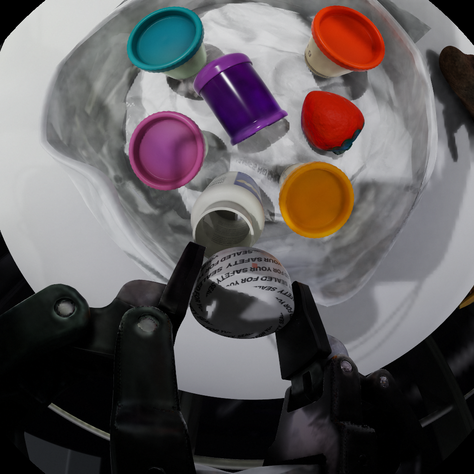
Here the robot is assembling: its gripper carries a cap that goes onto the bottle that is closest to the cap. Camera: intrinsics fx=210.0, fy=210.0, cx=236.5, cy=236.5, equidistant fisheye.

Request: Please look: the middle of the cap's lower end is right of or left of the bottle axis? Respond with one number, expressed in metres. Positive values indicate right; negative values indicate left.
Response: +0.0125
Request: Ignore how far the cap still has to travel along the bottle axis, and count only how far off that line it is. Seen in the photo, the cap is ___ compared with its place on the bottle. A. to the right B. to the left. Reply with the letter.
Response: A
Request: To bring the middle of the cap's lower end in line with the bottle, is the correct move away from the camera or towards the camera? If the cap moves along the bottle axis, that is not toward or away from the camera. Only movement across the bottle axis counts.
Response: towards
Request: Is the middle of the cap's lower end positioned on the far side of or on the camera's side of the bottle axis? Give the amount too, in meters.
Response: far side, 0.0062 m
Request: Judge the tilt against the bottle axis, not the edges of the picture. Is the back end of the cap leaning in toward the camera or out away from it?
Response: away
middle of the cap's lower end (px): (243, 281)
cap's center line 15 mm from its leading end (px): (241, 308)
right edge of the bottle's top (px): (254, 241)
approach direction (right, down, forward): [0.05, -0.44, 0.89]
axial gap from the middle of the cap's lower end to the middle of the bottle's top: 0.0264 m
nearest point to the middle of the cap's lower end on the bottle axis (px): (215, 265)
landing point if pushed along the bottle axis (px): (244, 250)
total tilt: 5.2°
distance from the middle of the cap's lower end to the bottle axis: 0.0140 m
